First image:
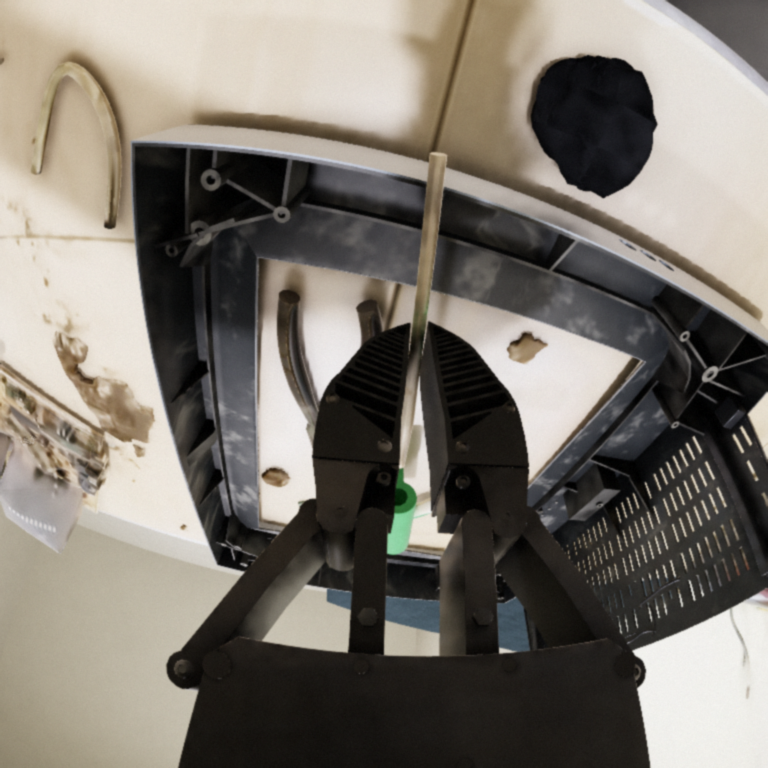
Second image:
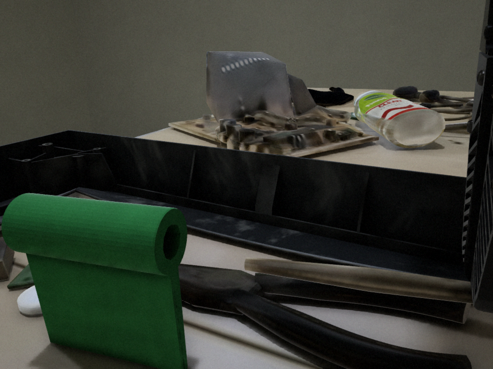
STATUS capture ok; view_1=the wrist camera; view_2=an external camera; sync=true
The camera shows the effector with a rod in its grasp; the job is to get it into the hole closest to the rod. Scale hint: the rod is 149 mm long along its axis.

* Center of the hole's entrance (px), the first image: x=397, y=496
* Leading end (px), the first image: x=400, y=465
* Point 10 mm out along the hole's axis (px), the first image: x=398, y=487
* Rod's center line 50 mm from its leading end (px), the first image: x=409, y=399
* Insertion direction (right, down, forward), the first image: [-0.02, 0.73, 0.68]
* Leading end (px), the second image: x=246, y=263
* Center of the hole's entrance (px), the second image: x=171, y=241
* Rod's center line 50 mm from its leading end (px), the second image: x=420, y=286
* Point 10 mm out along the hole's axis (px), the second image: x=199, y=245
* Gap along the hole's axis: 26 mm
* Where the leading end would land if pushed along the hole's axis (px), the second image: x=172, y=253
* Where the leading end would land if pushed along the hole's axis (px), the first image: x=398, y=490
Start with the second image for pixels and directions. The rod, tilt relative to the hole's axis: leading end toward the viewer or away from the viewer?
Away
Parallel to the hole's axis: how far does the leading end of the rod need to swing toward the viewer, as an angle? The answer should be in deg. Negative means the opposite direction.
2
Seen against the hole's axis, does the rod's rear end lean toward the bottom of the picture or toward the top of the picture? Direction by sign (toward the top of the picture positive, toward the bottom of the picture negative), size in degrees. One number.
1
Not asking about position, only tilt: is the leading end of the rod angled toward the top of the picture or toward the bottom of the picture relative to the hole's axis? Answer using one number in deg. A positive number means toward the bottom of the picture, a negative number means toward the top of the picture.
1
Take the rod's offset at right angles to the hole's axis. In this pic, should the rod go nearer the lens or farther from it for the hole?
Nearer
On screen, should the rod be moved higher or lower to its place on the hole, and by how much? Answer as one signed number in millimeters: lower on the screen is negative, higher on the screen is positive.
+4 mm
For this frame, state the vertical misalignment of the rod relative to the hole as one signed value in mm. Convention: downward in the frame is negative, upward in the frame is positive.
-4 mm
